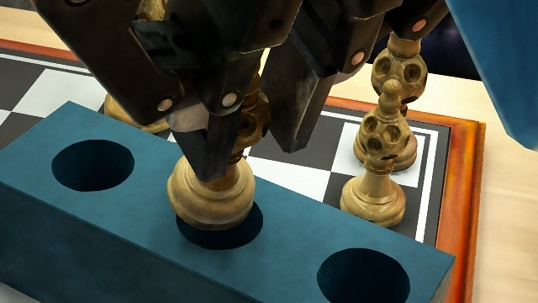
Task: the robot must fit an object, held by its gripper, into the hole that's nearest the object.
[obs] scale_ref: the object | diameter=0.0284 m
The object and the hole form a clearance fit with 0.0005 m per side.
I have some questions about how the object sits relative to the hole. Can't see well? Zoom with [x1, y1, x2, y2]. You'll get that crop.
[100, 113, 290, 303]
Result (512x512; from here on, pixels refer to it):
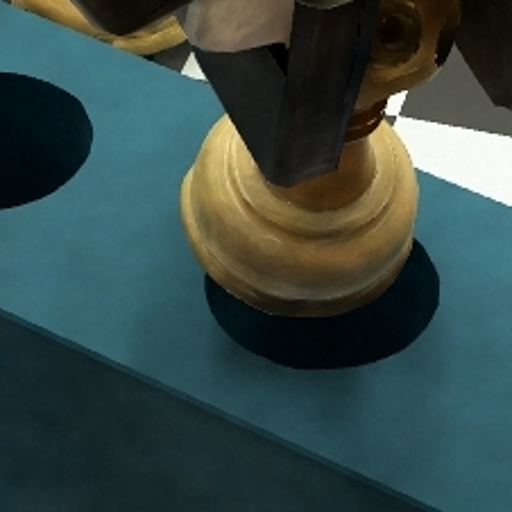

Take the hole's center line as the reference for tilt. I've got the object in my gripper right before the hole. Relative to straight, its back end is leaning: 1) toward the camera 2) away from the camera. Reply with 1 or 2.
1

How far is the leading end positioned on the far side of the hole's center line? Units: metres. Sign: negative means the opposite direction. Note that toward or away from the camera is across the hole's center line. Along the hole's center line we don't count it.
-0.0020

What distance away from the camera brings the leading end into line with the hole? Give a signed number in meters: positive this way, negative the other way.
+0.0020
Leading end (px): [297, 220]
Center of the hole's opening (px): [323, 286]
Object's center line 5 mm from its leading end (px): [303, 197]
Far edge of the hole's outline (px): [323, 208]
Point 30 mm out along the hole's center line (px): [327, 97]
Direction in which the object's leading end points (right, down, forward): [-0.20, 0.58, 0.79]
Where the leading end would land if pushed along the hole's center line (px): [296, 296]
